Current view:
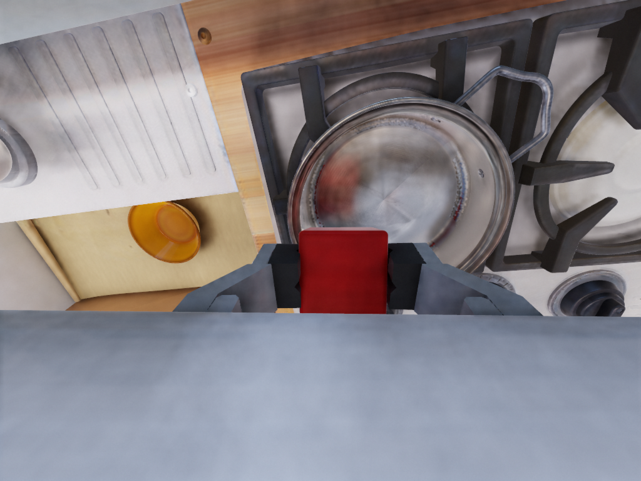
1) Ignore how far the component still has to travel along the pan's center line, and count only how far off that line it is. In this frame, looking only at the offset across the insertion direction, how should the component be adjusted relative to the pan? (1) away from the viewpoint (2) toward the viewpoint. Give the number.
2

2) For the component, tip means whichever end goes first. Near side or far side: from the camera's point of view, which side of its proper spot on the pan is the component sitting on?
Far side

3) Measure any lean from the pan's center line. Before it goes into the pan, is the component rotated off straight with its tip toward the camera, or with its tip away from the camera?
It's rotated with its tip away from the camera.

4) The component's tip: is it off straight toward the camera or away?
Away, by 22°.

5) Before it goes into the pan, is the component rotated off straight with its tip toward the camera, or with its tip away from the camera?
It's rotated with its tip away from the camera.

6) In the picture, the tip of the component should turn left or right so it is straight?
right

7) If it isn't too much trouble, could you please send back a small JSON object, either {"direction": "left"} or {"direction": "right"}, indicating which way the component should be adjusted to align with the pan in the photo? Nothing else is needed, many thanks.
{"direction": "right"}

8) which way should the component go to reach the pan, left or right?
right
